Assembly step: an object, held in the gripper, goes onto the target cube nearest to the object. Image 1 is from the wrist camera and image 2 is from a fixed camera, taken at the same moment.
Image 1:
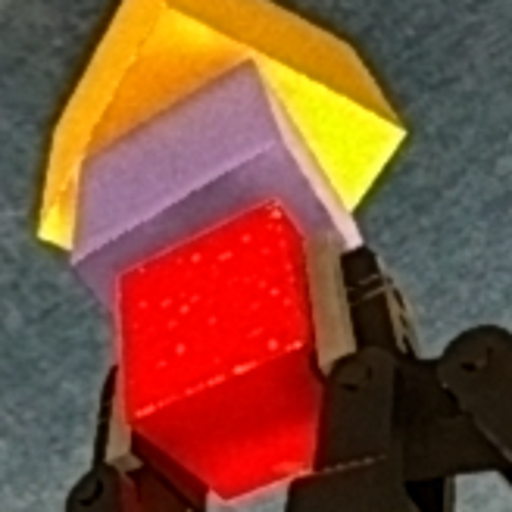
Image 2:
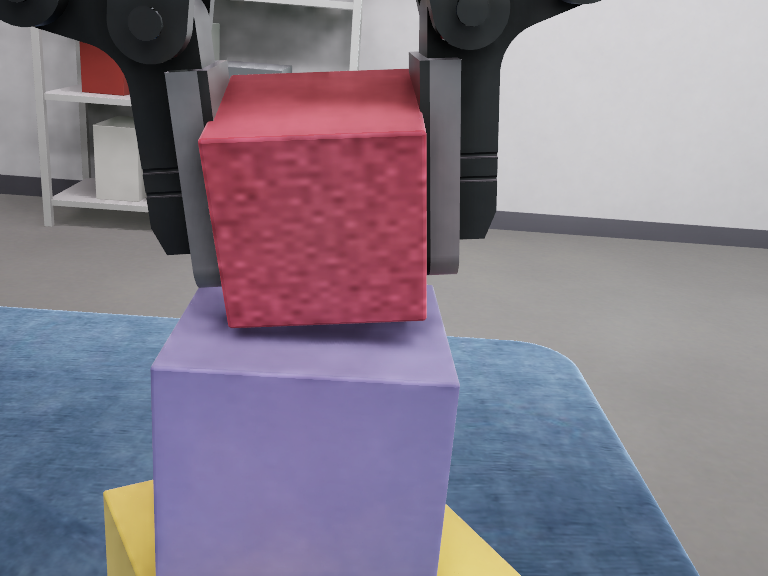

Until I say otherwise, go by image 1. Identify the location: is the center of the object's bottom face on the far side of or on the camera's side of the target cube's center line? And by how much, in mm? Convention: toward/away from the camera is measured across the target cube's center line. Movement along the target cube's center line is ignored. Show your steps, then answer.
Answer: Image 1: leading end at (239, 288), target cube at (237, 291)
Image 2: leading end at (331, 275), target cube at (315, 318)
Let g be the gap along the axis, d the offset away from image 1's camera, and s the offset to the right in image 1
s ≈ 0.5 mm
In image 1 it looks -0.4 mm out along the axis: 0.55 g + 0.83 d = -0.4
In image 2 it looks 8.5 mm out along the axis: 0.93 g - 0.34 d - 0.15 s = 8.5
Solving: g = 7.3 mm, d = -5.3 mm
Answer: Camera's side, 5.3 mm
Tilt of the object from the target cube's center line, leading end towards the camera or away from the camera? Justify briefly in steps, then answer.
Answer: If it were straight, the object would be seen about 33° from end-on
It's seen about 47° from end-on
Its tail end leans 47 - 33 = 14° away from the camera, so its leading end points towards the camera
Answer: Towards
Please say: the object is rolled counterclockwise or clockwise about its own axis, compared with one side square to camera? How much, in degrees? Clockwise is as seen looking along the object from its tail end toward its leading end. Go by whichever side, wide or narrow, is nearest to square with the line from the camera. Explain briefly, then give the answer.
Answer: Across its leading end, its midline runs from (165, 323) to (317, 252)
Square to the camera, that would run from (152, 302) to (325, 275)
So it's rolled about 23° counterclockwise
Answer: Counterclockwise, 23°
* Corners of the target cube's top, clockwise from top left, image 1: (67, 265), (282, 137), (394, 317), (199, 419)
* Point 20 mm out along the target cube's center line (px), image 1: (247, 348)
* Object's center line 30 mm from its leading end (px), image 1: (257, 411)
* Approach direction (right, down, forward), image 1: [-0.08, -0.61, 0.79]
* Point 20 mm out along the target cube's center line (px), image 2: (320, 216)
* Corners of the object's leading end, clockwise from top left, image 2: (252, 236), (415, 230), (426, 322), (228, 329)
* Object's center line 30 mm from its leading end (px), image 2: (319, 126)
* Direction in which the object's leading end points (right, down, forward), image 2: [0.03, 0.85, 0.52]
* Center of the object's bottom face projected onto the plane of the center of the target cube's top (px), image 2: (329, 310)
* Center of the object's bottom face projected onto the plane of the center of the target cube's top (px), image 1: (235, 269)
